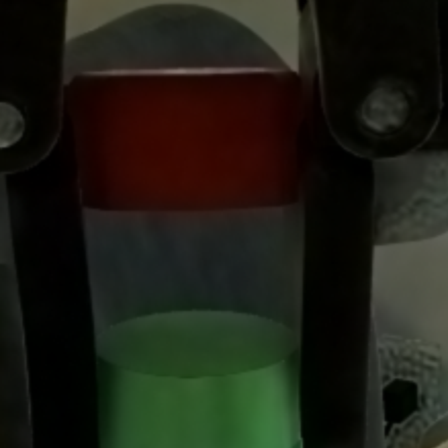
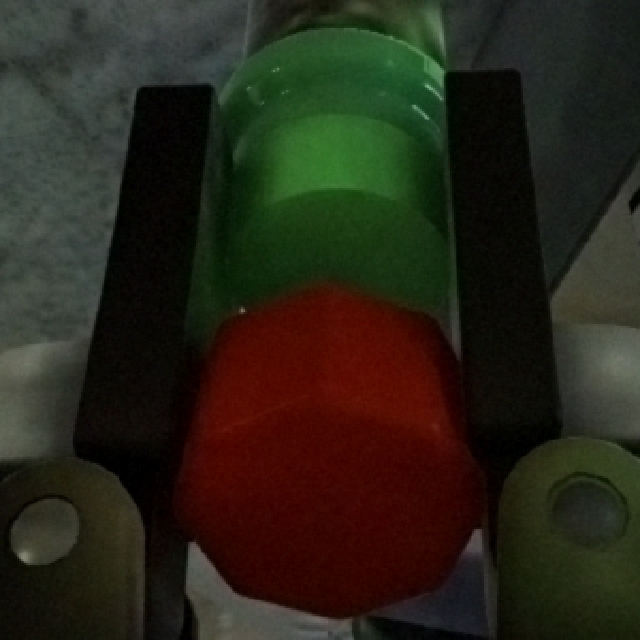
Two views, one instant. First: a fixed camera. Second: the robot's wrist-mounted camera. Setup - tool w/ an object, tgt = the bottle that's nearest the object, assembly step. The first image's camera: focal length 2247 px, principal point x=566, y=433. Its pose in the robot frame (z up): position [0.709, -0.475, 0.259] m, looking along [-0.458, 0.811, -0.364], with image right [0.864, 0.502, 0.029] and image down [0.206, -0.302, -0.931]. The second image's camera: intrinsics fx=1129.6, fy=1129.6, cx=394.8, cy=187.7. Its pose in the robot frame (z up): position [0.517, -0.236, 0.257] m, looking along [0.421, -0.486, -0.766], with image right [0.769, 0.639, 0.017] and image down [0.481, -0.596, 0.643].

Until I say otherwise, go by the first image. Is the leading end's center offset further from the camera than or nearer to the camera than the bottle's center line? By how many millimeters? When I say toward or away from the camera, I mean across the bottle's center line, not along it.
0 mm
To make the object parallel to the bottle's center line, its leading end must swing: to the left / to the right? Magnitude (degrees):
Left, 1°
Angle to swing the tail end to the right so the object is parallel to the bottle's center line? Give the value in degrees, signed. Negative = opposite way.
1
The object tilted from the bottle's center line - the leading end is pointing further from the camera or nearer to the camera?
Nearer
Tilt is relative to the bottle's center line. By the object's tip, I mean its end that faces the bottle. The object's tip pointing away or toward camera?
toward
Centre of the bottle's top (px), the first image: x=196, y=341
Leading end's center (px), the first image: x=191, y=202
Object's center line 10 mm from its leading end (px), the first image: x=187, y=105
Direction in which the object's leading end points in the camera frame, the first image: [0.01, 0.98, 0.18]
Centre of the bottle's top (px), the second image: x=340, y=275
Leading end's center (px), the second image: x=335, y=403
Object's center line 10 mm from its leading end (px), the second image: x=330, y=486
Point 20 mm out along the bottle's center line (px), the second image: x=335, y=445
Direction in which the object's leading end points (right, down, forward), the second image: [-0.01, -0.48, 0.88]
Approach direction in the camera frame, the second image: [-0.02, -0.64, 0.77]
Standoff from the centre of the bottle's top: 15 mm
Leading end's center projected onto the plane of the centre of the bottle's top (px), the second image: x=339, y=276
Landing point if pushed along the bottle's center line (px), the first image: x=195, y=342
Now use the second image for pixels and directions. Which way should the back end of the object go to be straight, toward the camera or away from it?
Away from the camera, by 11°.
